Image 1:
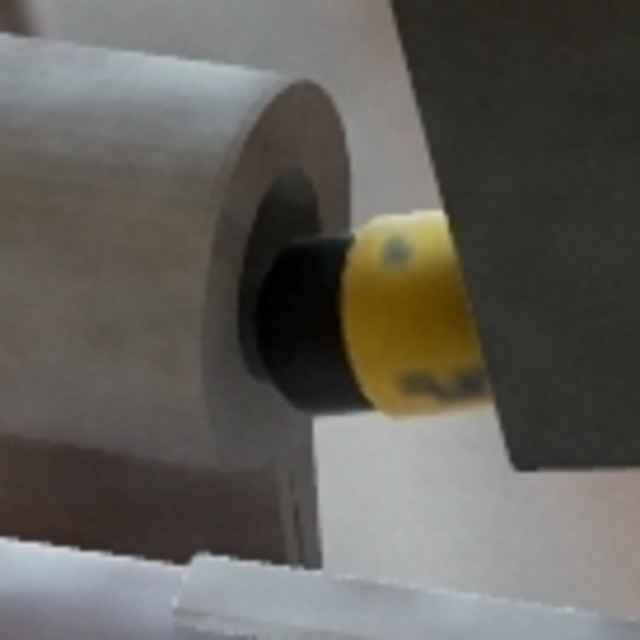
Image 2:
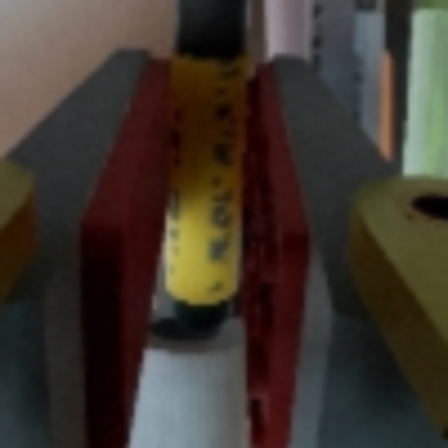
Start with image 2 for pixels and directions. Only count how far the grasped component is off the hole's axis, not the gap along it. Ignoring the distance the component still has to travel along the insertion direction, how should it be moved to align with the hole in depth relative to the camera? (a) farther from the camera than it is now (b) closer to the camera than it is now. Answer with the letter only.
b

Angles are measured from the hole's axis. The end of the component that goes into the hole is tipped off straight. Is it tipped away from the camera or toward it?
away

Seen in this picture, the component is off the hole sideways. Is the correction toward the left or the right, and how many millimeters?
Toward the left, 2 mm
